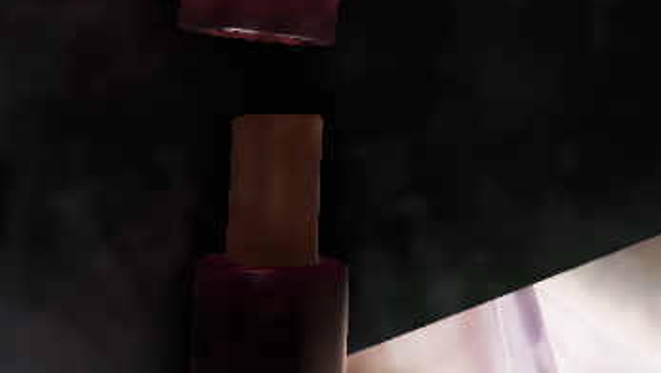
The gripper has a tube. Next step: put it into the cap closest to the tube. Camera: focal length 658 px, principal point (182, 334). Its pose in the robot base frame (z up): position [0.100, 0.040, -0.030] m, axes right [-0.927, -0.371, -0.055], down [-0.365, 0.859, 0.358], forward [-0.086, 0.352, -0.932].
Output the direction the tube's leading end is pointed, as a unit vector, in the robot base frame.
[0.37, -0.92, -0.09]
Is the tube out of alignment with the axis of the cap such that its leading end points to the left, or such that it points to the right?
Left
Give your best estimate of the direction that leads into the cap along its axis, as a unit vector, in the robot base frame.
[0.27, -0.96, 0.00]
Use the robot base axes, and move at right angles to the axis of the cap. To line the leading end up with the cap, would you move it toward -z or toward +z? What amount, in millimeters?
Hard to tell from this view: probably between 3 mm -z and 9 mm +z. I'd look again from closer, or from another side.
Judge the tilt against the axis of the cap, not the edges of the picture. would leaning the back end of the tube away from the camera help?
yes
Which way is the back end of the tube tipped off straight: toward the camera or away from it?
The back end is tipped toward the camera.
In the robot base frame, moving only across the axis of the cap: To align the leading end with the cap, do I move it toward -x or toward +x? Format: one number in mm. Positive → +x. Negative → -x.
4
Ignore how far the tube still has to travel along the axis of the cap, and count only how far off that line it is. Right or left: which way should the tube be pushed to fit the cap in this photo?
It should be pushed to the left.
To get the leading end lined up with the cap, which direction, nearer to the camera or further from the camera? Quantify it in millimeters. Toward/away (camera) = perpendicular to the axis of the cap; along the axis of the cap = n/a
Can't tell exactly from this view: somewhere between 12 mm nearer and 2 mm further. I'd look again from closer, or from another side.
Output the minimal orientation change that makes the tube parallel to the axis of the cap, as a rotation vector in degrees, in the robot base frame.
[-5, -1, -7]
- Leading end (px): (277, 115)
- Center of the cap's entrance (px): (254, 36)
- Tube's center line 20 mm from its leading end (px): (271, 265)
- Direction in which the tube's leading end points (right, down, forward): [0.00, -0.96, -0.27]
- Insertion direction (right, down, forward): [0.11, -0.93, -0.36]
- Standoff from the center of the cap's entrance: 9 mm
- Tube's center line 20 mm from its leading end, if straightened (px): (254, 262)
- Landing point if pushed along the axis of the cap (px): (288, 42)
